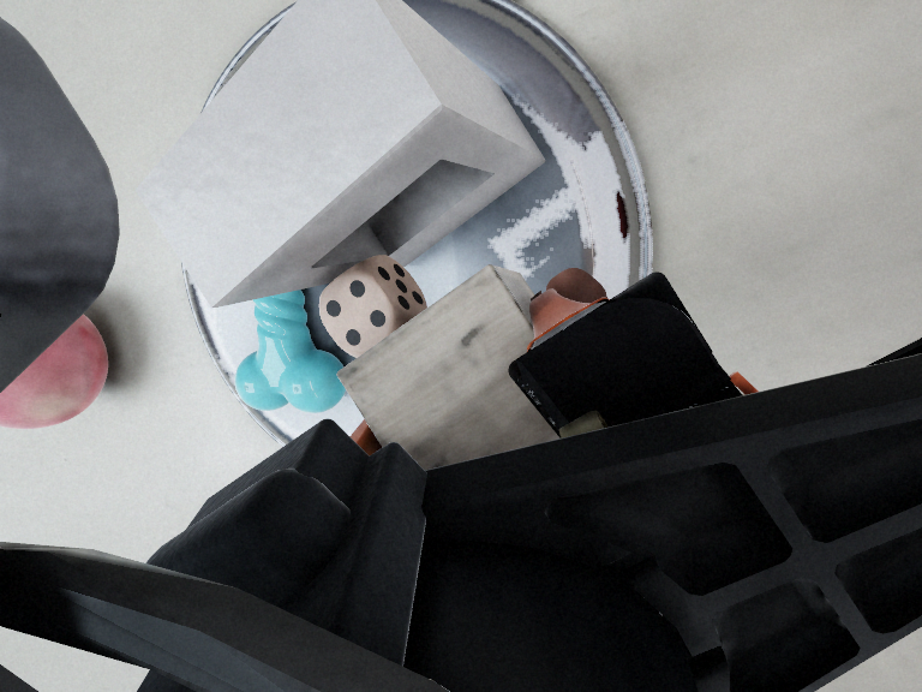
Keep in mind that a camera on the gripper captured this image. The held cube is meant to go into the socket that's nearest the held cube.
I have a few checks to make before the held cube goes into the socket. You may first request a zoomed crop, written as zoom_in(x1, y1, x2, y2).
zoom_in(110, 40, 670, 600)
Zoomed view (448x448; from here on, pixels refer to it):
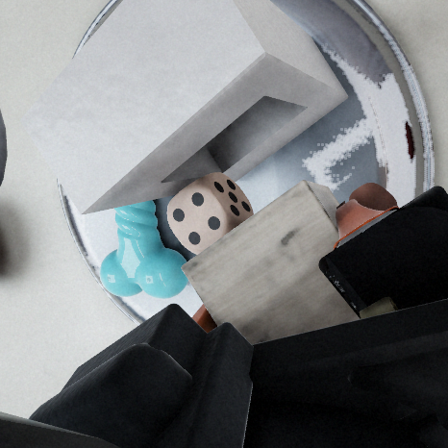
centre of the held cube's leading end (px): (262, 221)
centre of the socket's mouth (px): (239, 142)
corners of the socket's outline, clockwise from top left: (158, 183), (264, 95), (308, 107), (222, 173)
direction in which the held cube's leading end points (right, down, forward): [-0.54, -0.84, 0.06]
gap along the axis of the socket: 32.3 mm
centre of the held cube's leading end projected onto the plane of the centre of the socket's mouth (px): (212, 144)
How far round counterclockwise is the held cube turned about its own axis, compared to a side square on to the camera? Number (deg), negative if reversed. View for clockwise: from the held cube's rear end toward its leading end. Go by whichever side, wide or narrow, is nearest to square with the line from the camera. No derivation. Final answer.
16
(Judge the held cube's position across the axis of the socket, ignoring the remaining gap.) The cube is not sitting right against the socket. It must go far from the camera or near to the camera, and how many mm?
Far from the camera, by 18.5 mm.
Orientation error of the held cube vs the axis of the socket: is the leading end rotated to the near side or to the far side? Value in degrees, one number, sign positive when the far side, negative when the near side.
4
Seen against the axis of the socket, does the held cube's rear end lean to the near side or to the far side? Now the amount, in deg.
4° to the near side
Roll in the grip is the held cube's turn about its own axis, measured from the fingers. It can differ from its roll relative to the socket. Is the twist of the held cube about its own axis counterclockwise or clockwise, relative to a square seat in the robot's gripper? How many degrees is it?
2° clockwise
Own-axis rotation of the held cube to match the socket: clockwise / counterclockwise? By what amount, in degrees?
9° counterclockwise
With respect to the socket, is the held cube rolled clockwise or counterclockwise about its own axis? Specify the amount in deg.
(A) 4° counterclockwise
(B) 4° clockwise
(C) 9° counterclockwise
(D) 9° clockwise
D
